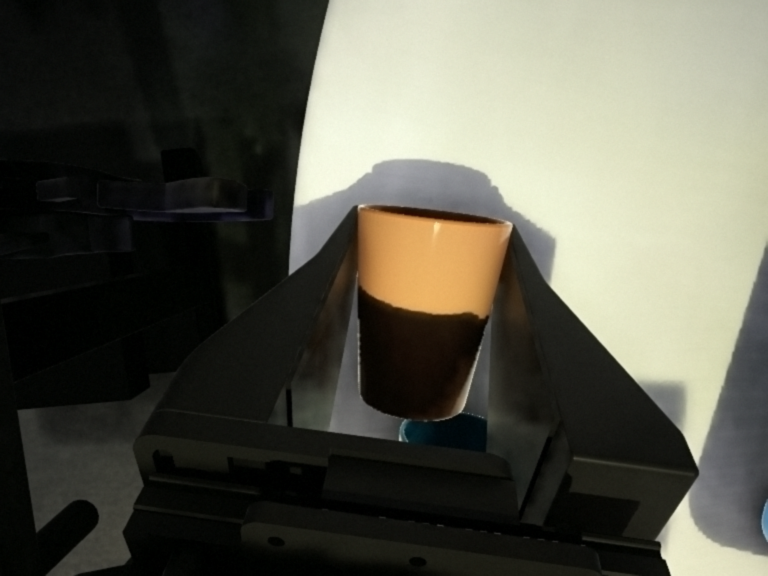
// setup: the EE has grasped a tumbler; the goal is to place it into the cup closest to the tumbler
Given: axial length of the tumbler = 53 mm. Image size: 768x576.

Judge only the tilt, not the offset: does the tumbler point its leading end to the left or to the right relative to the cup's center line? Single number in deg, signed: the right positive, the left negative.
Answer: 1

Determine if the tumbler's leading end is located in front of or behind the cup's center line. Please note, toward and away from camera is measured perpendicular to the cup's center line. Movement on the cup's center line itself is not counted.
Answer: in front
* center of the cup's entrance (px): (461, 437)
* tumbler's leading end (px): (411, 398)
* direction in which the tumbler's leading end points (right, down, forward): [-0.11, 0.97, 0.20]
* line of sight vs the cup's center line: 64°

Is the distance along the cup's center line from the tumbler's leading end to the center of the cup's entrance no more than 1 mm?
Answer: no
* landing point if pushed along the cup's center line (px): (401, 464)
